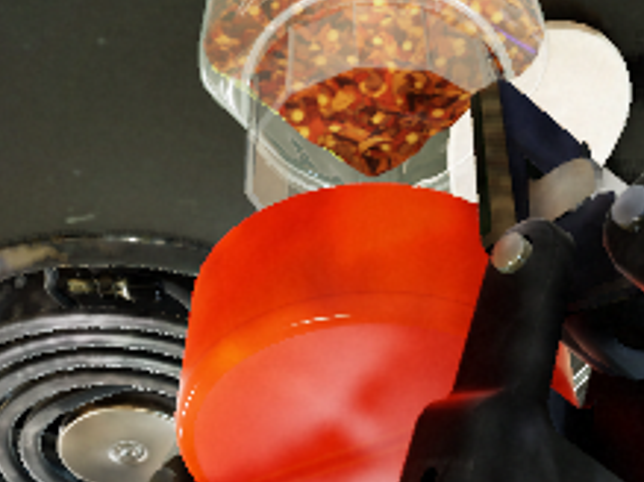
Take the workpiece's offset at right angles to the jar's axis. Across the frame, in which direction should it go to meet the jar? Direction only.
right
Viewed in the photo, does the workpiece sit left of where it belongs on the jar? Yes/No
Yes
